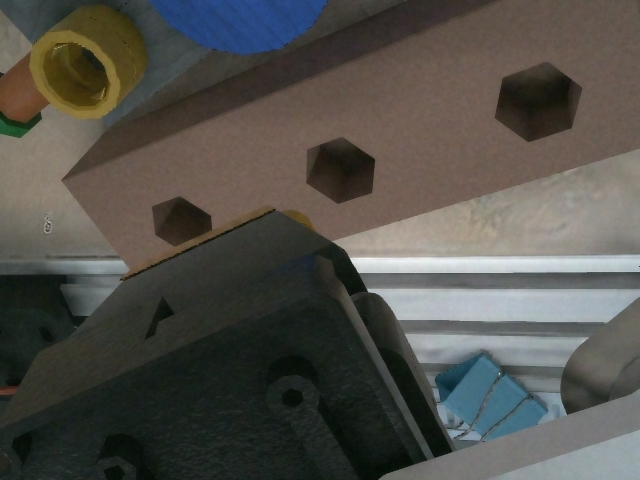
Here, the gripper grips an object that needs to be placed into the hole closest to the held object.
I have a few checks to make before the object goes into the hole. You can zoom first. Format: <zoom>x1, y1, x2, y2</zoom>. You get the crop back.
<zoom>220, 70, 430, 280</zoom>
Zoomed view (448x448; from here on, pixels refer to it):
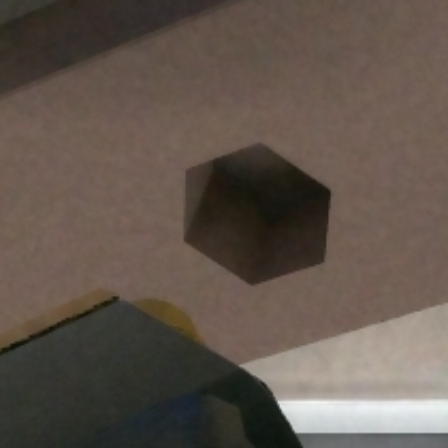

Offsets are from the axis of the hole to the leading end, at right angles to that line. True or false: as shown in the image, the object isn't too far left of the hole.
False

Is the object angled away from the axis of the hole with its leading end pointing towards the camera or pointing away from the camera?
Away

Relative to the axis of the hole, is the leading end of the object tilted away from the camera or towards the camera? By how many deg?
14° away

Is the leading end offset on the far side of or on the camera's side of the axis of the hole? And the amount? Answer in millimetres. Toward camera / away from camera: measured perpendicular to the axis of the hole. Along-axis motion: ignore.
3 mm to the camera's side

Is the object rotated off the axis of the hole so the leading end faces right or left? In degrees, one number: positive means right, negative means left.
-7

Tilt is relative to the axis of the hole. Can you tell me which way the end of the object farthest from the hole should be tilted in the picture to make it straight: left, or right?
Left
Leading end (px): x=150, y=339
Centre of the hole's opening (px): x=255, y=216
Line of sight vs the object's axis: 25°
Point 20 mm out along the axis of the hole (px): x=233, y=279
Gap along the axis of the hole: 46 mm
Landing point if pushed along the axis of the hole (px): x=213, y=184
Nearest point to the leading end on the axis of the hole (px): x=199, y=374
